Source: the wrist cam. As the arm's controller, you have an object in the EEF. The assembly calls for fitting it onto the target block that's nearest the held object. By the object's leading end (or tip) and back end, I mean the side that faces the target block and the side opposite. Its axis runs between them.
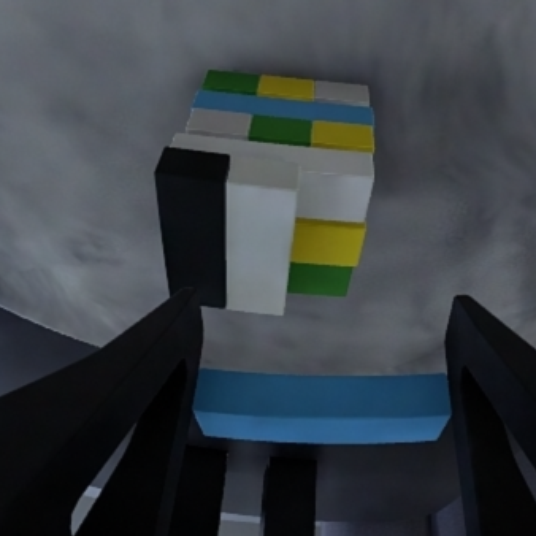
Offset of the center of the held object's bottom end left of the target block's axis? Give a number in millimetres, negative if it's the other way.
0.4
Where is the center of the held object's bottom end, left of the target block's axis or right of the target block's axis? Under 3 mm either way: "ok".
ok
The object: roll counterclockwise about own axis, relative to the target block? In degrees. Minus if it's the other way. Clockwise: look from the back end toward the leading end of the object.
4
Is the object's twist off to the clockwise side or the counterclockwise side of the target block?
counterclockwise
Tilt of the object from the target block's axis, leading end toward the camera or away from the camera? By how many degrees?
Toward, 1°
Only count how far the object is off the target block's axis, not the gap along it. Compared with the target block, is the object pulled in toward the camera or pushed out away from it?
Pulled in
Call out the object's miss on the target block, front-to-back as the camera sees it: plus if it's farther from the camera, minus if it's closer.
-2.0 mm
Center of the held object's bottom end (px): [322, 390]
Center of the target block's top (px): [326, 247]
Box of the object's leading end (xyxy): [198, 366, 446, 401]
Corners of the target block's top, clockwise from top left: [291, 223], [367, 228], [358, 268], [288, 263]
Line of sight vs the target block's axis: 49°
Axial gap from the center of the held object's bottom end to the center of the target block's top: 44.6 mm
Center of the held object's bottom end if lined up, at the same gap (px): [323, 394]
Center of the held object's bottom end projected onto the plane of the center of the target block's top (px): [324, 242]
